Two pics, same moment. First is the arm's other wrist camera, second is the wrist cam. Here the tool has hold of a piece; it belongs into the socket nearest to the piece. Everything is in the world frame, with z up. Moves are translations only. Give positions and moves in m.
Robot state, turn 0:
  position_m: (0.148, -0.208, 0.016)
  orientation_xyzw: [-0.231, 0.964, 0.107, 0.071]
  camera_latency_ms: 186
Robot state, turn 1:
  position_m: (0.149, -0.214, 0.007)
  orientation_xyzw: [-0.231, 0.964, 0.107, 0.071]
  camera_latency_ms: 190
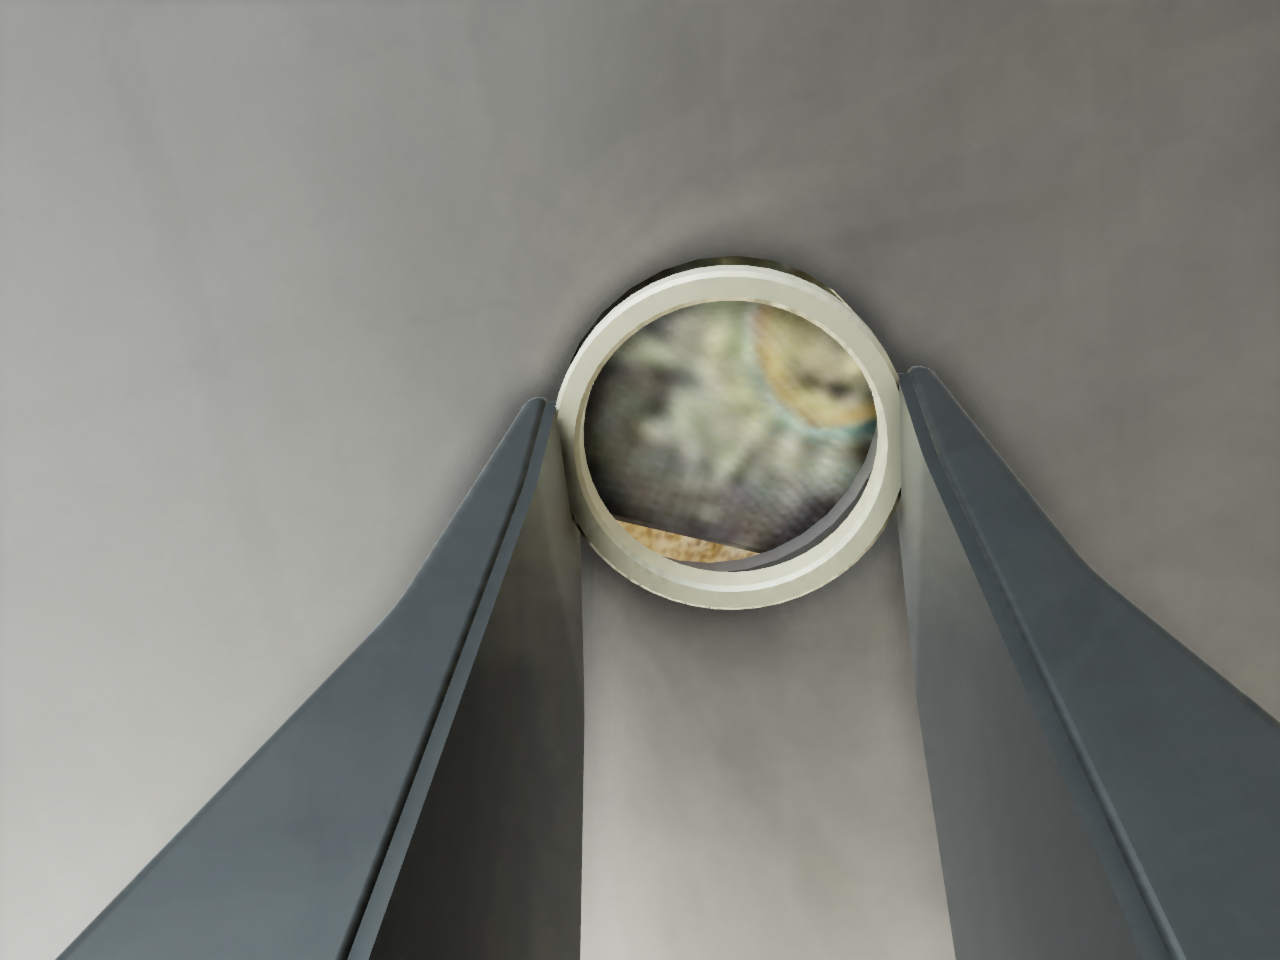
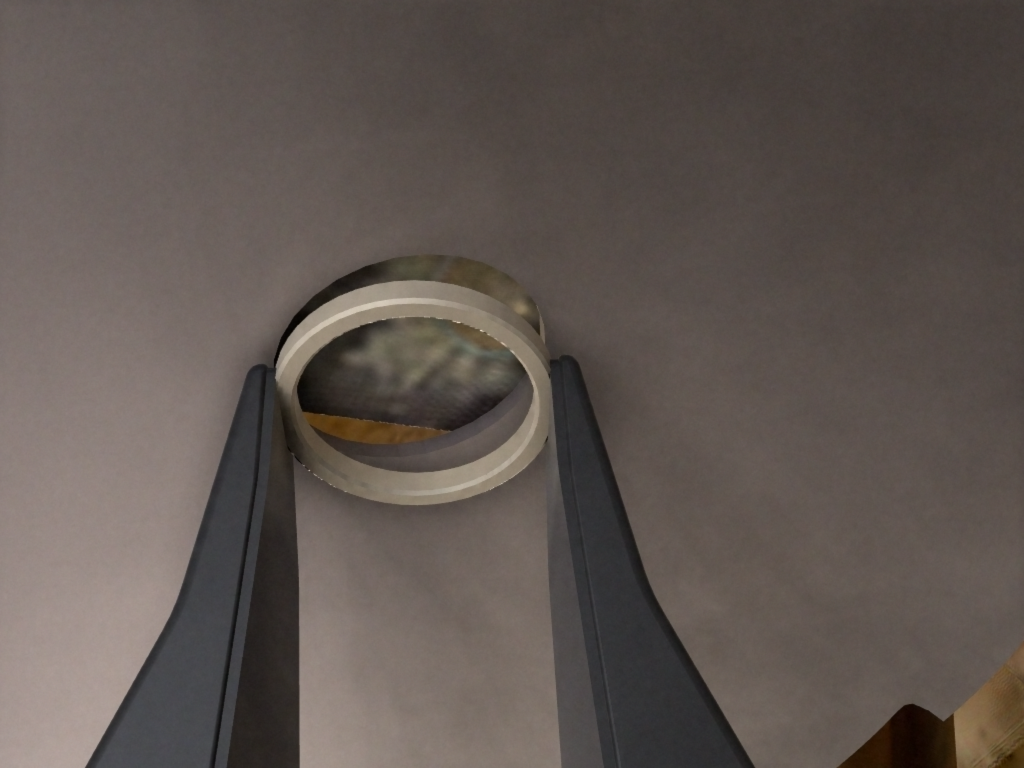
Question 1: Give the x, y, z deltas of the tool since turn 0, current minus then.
(0.001, -0.006, -0.009)
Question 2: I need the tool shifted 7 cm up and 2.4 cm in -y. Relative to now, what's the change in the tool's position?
(0.000, -0.024, 0.070)
